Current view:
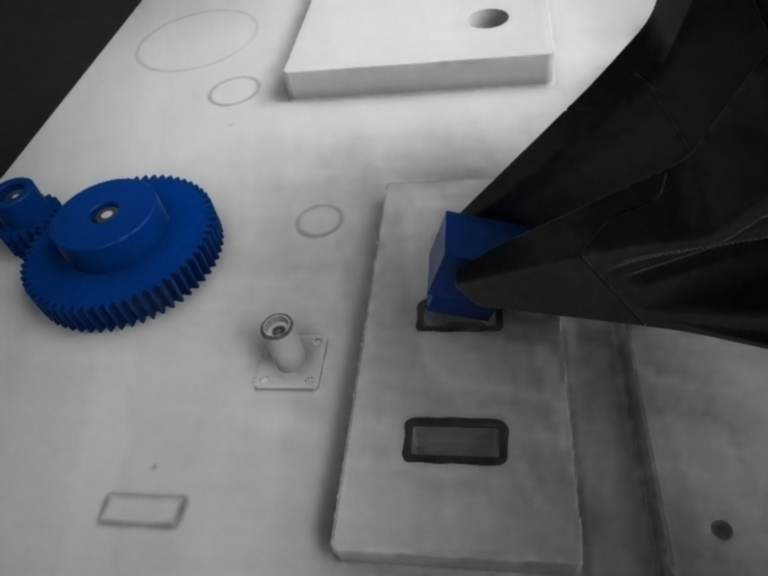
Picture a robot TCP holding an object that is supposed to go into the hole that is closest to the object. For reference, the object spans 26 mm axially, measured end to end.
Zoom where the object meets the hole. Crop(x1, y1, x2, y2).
crop(420, 220, 570, 370)
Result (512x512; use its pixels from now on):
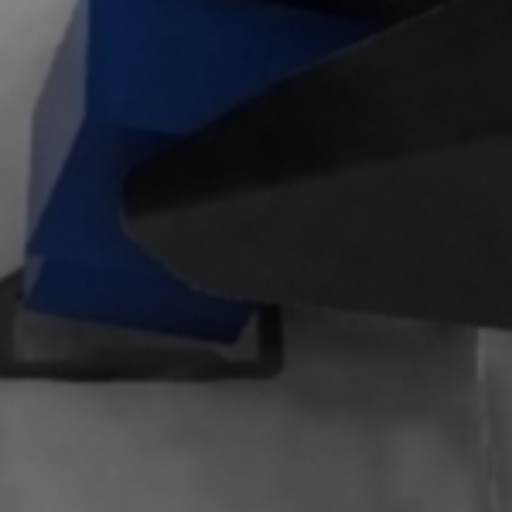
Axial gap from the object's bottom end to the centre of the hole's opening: 3.2 mm

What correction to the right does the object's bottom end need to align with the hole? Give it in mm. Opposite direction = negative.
0.3

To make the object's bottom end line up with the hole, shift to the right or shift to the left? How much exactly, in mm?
Right, 0.3 mm
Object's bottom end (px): (129, 281)
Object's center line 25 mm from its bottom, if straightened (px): (112, 40)
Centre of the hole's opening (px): (135, 309)
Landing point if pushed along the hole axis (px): (131, 308)

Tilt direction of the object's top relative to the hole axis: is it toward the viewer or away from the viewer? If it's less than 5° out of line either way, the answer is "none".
Toward

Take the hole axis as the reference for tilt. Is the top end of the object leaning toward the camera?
Yes
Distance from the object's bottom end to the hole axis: 0.3 mm
